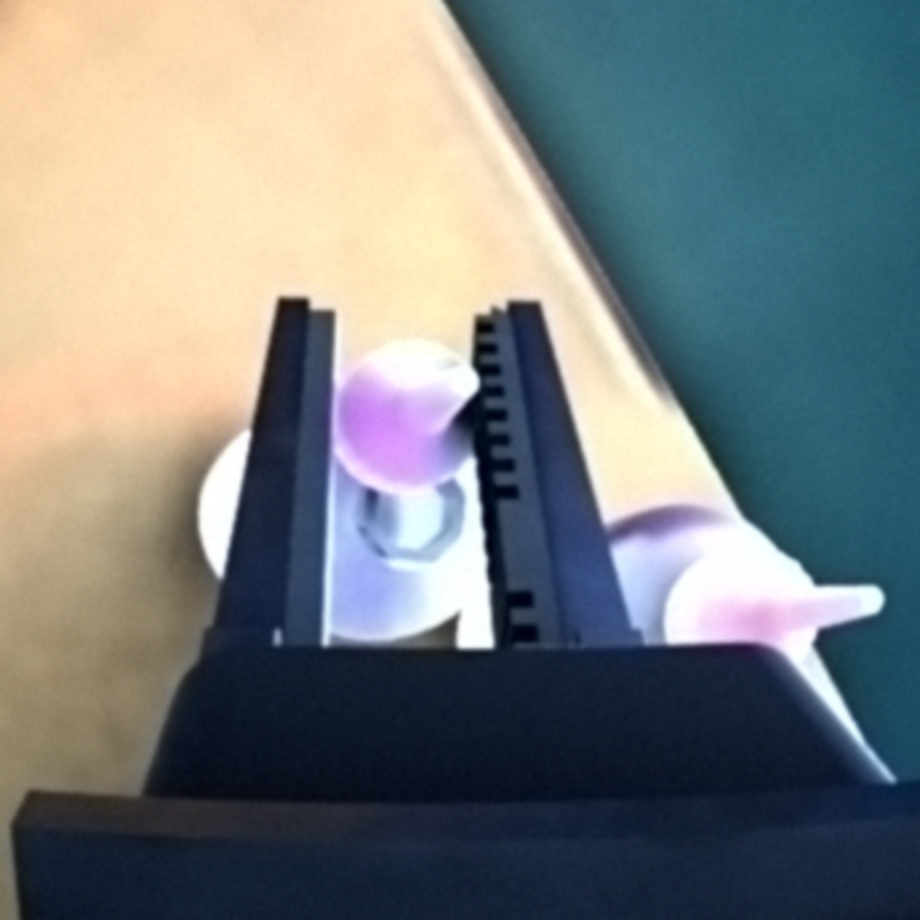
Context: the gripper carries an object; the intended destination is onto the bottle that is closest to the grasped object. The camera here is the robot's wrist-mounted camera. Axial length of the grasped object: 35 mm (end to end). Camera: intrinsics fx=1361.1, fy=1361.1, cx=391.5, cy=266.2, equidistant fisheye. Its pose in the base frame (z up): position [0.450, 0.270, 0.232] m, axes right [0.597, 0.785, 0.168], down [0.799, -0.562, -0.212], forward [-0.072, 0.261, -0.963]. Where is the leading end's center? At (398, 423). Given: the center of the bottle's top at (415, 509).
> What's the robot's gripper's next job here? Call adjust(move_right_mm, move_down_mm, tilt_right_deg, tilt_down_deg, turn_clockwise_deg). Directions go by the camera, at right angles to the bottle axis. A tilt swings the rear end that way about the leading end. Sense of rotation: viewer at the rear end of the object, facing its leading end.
adjust(2.1, 10.0, 1, 1, 0)

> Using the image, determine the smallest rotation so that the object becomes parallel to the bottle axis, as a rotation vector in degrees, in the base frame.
[0, 1, 0]

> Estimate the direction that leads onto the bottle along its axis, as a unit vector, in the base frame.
[0.00, 0.00, -1.00]

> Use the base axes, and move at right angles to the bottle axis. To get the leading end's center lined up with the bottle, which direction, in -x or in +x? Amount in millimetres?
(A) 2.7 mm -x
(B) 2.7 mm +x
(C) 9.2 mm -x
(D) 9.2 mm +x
D

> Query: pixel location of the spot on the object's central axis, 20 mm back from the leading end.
(429, 401)

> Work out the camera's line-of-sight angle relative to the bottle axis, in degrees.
11

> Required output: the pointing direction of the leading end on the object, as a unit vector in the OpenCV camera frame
[-0.16, 0.23, 0.96]

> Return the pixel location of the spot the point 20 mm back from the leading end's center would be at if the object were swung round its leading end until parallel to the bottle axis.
(431, 404)

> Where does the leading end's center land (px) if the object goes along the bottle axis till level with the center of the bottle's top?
(397, 423)
